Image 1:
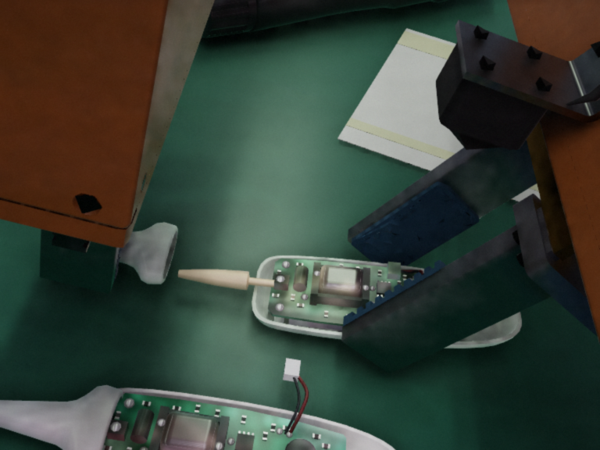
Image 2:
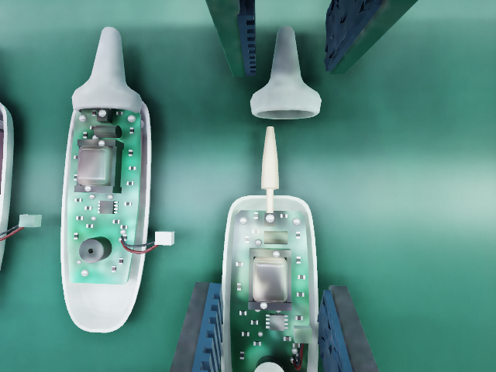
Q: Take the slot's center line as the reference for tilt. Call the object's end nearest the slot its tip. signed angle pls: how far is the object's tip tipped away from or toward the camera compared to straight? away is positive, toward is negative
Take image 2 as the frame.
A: +5°
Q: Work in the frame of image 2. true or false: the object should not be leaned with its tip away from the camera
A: true
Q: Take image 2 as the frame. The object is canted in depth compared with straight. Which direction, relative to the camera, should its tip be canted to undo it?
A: Toward the camera
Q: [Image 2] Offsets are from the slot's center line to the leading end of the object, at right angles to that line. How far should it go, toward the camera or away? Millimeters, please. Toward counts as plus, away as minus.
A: +2.5 mm
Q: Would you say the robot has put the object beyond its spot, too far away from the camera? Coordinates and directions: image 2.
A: Yes
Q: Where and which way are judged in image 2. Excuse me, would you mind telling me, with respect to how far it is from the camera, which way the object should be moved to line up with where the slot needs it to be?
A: Nearer the camera
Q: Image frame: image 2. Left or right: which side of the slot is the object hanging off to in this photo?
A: left
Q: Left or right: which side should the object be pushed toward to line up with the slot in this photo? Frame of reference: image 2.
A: right
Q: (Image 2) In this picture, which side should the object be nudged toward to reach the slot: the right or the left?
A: It should be nudged toward the right.
